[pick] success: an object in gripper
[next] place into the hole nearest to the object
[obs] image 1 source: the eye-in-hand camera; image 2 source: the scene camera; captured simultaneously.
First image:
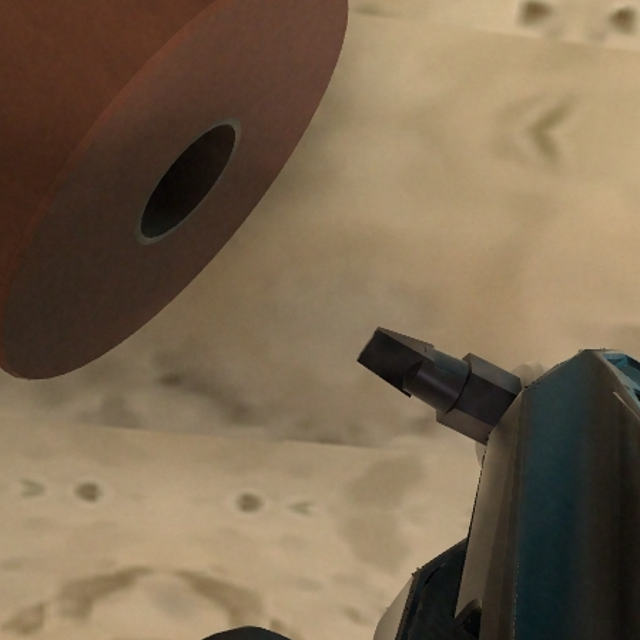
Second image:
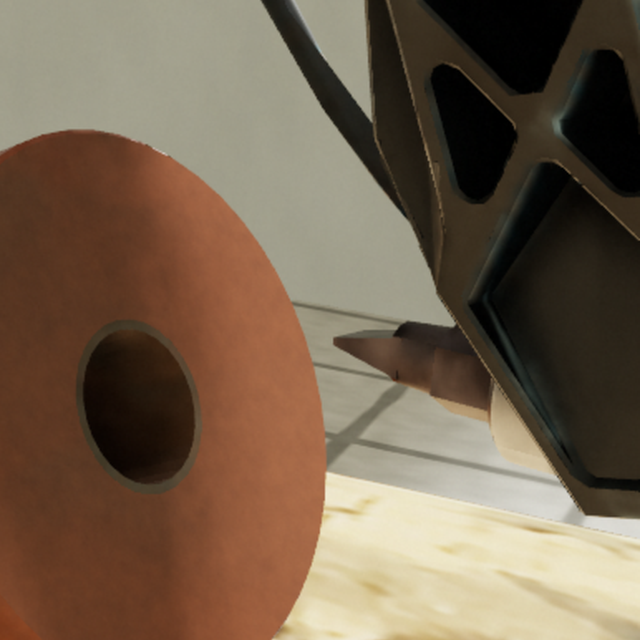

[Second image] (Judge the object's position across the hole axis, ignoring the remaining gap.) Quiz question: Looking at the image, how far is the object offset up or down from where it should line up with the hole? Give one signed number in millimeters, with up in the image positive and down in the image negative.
+1.2 mm
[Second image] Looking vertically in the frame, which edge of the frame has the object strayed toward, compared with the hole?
The top edge
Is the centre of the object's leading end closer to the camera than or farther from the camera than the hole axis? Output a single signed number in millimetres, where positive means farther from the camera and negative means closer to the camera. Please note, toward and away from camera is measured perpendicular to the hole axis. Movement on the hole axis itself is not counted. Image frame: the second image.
-1.1
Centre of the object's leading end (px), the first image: (367, 343)
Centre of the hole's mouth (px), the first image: (189, 181)
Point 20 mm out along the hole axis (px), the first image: (348, 308)
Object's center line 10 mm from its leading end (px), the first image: (457, 389)
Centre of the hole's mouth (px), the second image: (140, 406)
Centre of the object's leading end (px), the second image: (348, 337)
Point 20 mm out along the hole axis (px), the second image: (324, 359)
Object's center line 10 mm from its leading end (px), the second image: (462, 366)
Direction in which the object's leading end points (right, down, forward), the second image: [-0.65, -0.23, 0.72]
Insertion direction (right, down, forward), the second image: [-0.60, 0.19, 0.78]
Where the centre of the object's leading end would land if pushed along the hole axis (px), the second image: (127, 394)
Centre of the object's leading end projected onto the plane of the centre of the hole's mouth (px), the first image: (177, 193)
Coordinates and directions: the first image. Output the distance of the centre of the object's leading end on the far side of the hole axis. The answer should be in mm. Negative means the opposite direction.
-0.6
